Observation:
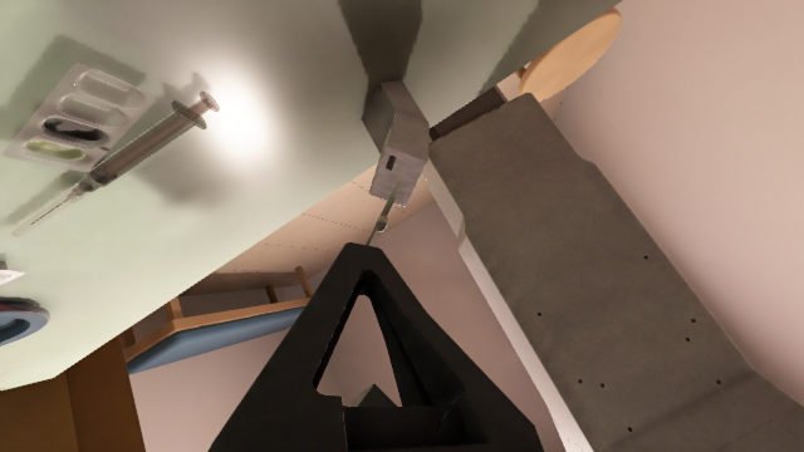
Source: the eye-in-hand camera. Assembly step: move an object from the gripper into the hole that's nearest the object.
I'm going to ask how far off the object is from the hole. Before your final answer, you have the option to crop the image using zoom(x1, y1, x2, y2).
zoom(350, 120, 480, 250)
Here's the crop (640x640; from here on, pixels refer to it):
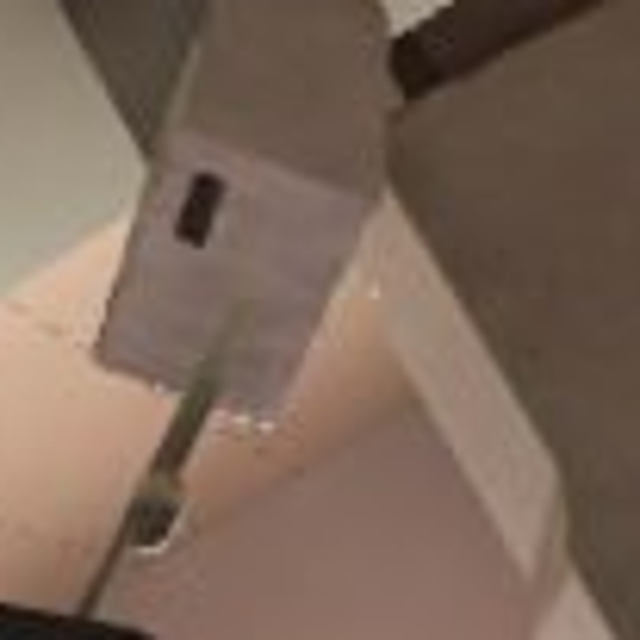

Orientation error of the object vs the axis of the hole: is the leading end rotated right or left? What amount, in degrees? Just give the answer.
Right, 8.7°

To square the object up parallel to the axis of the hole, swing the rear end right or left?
Right

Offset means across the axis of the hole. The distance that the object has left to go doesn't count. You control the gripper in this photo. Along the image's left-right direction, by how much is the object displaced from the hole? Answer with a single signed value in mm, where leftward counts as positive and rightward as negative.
-7.4 mm

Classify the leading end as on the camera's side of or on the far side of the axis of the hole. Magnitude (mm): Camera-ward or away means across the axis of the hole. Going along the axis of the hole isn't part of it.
Far side, 1.8 mm

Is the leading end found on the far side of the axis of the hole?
Yes

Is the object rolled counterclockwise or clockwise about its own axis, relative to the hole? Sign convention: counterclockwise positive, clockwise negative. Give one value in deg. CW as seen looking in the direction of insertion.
-1.3

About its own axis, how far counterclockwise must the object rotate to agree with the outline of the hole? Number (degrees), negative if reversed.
+1.3

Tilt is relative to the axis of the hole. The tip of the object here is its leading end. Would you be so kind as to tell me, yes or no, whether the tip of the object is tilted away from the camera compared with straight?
Yes

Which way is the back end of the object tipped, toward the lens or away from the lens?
Toward the lens
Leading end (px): [246, 306]
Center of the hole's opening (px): [199, 209]
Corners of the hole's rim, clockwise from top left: [197, 169], [229, 181], [202, 248], [171, 236]
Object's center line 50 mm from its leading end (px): [116, 568]
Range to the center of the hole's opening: 18.5 cm
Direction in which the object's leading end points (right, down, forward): [0.22, -0.57, 0.79]
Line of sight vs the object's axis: 30.1°
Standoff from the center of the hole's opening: 16.1 mm
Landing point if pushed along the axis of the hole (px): [258, 235]
